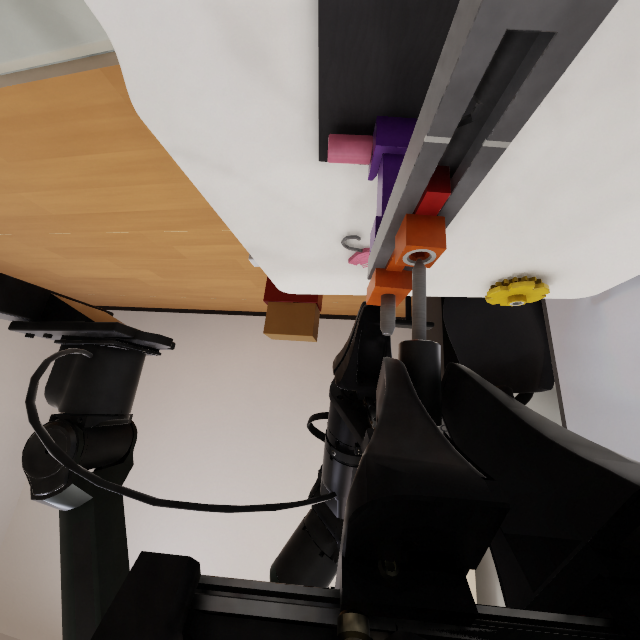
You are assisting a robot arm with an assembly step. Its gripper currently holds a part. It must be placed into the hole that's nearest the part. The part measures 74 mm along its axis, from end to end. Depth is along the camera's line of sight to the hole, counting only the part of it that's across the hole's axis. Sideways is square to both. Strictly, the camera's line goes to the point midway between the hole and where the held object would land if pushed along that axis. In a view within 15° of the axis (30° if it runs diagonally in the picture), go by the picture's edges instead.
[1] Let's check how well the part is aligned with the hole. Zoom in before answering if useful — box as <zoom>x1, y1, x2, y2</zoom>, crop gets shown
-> <zoom>370, 240, 470, 340</zoom>
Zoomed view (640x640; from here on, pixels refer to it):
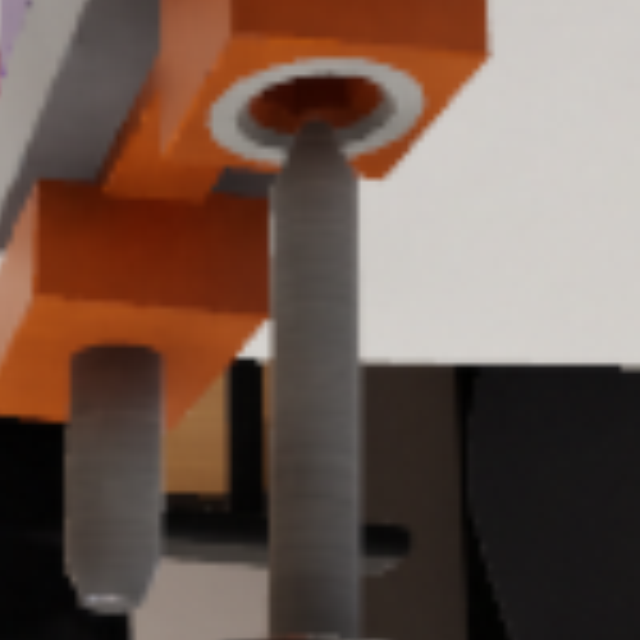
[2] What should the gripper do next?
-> Swing the part's rear end 4 degrees to the near side, pivoting on its leading end. Then guide it straight in.
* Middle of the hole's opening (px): (313, 114)
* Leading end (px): (315, 123)
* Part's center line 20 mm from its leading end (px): (314, 379)
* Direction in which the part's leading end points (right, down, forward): [0.09, -0.97, 0.22]
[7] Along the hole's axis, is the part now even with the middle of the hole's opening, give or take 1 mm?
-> Yes
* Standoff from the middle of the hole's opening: 1 mm
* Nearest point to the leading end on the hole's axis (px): (314, 122)
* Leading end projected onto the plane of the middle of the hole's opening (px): (315, 114)
